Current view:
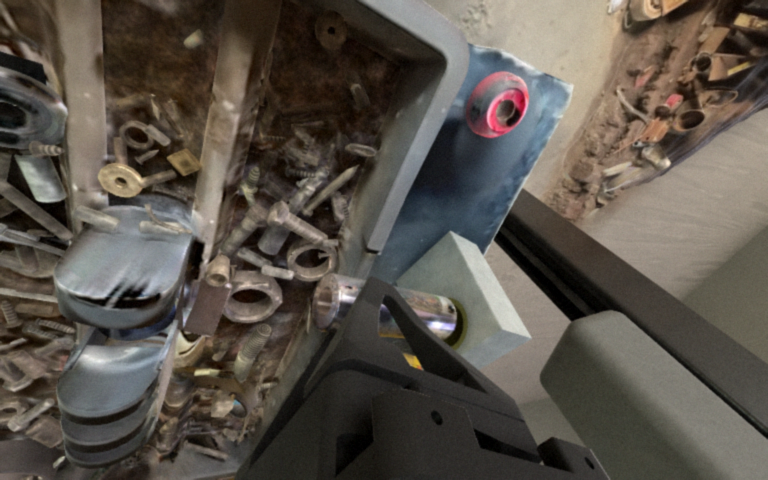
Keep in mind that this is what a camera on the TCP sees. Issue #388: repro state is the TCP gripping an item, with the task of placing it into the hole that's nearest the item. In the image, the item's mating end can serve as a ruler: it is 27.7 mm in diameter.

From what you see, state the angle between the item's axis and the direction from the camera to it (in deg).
41°
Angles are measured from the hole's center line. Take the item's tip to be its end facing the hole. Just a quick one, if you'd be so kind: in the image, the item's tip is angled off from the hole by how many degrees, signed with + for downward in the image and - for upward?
-6°
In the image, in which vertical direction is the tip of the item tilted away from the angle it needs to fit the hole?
Up
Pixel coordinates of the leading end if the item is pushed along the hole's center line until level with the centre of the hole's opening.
(450, 321)
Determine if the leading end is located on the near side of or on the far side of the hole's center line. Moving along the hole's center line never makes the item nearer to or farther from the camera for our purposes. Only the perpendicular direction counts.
near side
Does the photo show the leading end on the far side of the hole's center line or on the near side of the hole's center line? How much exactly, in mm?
near side, 4.3 mm
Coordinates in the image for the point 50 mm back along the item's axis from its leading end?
(377, 310)
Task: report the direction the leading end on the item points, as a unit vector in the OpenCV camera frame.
[0.78, 0.24, 0.58]
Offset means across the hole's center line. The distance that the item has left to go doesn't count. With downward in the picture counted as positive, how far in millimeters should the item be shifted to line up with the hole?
+3.5 mm
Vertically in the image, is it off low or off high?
High
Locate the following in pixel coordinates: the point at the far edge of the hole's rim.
(428, 320)
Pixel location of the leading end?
(440, 318)
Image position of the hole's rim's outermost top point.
(449, 302)
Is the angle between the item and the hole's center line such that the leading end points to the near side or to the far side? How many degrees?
far side, 1°
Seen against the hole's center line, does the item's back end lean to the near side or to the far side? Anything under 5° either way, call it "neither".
neither
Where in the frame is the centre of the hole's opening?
(444, 325)
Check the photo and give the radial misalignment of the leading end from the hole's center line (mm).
5.6 mm
